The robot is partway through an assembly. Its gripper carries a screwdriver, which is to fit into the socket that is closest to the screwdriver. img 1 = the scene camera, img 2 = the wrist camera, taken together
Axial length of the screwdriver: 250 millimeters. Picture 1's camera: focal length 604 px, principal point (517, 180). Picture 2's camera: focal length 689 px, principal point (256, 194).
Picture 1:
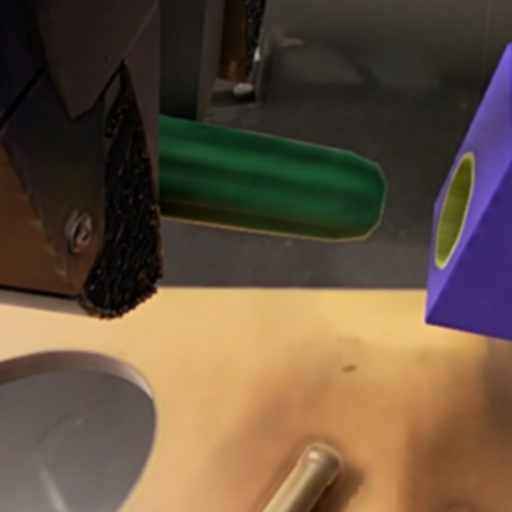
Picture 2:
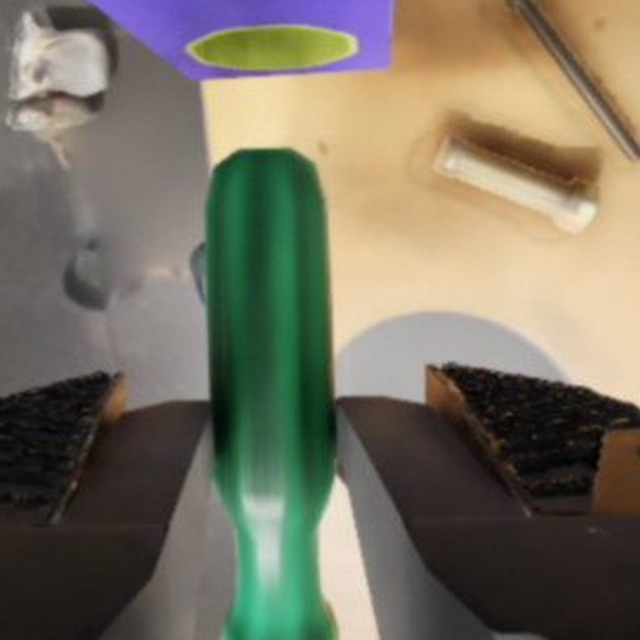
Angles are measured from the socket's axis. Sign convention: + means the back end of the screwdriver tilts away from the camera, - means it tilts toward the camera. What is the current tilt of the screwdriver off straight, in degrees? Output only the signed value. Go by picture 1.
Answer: +6

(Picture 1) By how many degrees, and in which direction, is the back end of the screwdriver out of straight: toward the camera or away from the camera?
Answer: 6°, away from the camera

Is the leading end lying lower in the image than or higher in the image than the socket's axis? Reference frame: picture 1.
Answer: Lower

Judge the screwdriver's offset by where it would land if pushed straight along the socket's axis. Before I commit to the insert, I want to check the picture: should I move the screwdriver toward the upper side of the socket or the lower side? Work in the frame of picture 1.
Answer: Move it toward the upper side in the picture.

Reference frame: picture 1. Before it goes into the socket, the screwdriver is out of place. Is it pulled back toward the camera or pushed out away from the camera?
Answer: Pushed out

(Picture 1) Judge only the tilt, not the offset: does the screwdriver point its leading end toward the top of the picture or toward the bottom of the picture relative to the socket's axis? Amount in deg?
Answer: 5 degrees up

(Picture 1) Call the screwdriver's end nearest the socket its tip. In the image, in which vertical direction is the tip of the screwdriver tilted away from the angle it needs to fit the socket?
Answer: Up
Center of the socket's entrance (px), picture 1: (453, 209)
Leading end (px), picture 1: (383, 203)
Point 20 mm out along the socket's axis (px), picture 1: (374, 188)
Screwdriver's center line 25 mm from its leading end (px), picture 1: (280, 186)
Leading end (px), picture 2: (264, 148)
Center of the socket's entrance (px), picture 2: (272, 50)
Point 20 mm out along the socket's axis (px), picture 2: (275, 164)
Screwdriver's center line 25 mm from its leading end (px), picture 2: (268, 281)
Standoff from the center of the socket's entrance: 16 mm
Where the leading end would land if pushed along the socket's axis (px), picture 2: (262, 60)
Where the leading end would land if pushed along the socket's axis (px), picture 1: (445, 218)
